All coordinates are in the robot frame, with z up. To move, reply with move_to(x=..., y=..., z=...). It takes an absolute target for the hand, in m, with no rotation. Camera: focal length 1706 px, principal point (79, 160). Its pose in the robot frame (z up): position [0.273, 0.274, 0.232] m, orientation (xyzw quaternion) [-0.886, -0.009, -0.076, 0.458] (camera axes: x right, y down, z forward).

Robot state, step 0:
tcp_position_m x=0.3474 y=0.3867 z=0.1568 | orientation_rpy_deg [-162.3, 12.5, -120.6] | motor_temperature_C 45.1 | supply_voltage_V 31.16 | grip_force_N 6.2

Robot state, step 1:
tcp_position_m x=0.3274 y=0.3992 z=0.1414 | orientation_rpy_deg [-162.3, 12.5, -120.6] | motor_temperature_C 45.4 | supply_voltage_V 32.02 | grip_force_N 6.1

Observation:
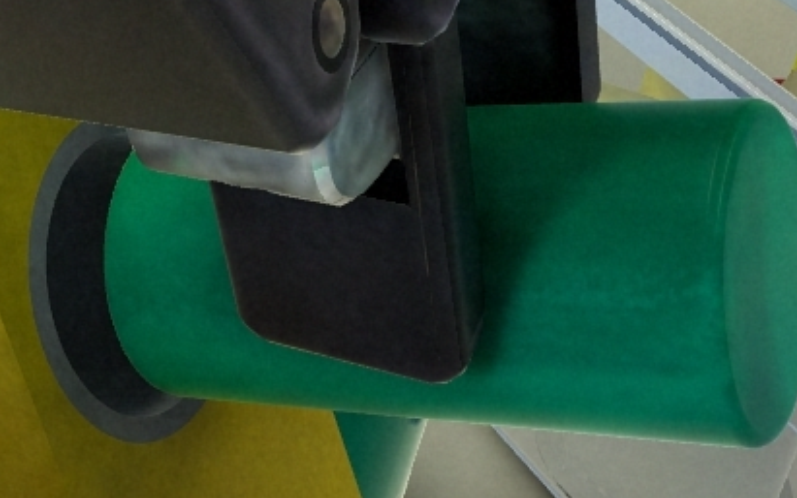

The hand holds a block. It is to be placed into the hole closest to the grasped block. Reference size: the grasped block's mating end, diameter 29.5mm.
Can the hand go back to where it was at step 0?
move_to(x=0.3474, y=0.3867, z=0.1568)
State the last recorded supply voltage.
32.02 V
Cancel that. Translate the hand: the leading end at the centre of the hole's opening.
move_to(x=0.3234, y=0.4000, z=0.1378)
